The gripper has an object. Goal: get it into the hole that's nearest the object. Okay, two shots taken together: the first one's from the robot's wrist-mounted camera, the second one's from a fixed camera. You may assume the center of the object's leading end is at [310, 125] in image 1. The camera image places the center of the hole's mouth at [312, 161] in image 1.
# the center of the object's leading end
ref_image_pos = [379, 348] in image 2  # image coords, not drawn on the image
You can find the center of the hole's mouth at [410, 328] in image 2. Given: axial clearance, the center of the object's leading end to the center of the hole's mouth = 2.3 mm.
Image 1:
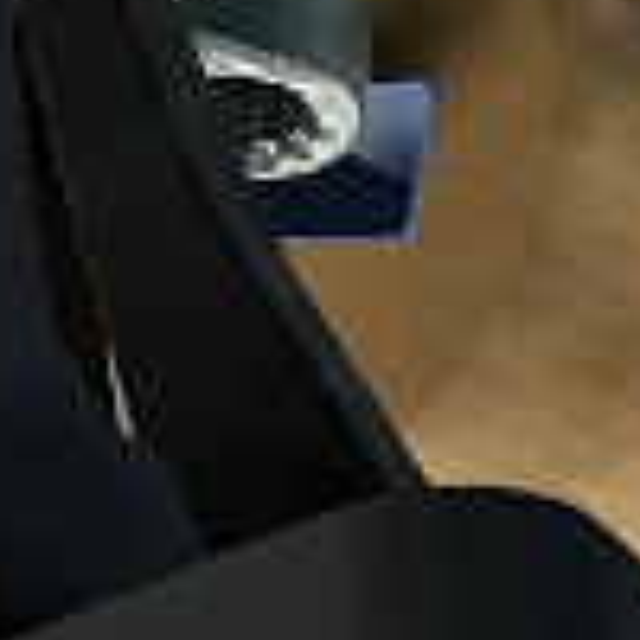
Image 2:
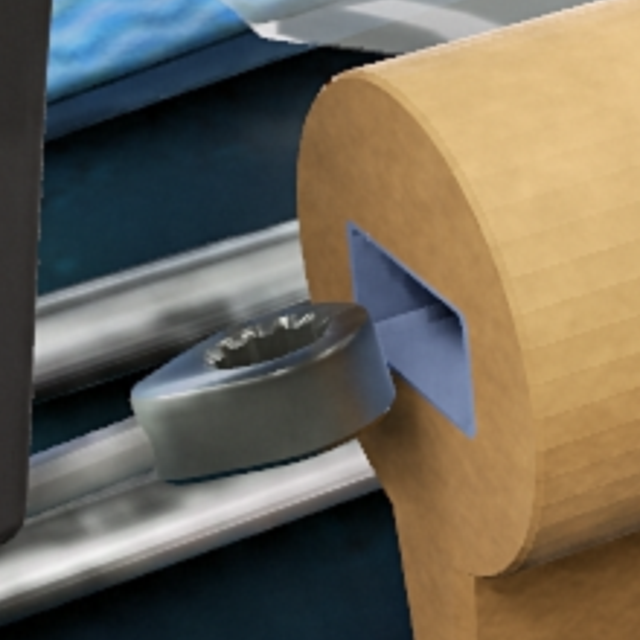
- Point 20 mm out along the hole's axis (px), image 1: [122, 62]
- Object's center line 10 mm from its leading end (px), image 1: [232, 56]
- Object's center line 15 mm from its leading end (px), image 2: [209, 415]
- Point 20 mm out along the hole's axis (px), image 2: [184, 398]
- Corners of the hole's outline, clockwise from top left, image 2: [350, 225], [461, 317], [471, 435], [361, 338]
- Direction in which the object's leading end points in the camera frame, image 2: [0.90, -0.35, 0.25]
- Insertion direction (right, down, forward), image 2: [0.88, -0.26, 0.39]
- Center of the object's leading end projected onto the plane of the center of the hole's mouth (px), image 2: [404, 340]
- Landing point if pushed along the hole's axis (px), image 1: [331, 135]

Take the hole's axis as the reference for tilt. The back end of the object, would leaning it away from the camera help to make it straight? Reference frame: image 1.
Yes

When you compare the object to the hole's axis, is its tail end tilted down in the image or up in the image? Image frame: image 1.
Up

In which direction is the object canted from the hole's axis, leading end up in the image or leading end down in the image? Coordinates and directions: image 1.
Down

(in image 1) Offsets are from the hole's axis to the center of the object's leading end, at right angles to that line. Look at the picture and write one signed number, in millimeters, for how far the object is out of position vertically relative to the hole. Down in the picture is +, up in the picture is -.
-2.1 mm

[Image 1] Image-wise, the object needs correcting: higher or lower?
Lower

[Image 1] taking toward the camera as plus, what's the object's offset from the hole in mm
+0.6 mm

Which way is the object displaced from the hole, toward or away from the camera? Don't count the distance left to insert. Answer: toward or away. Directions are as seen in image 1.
toward

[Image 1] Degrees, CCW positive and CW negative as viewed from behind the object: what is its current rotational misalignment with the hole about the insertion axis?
14°
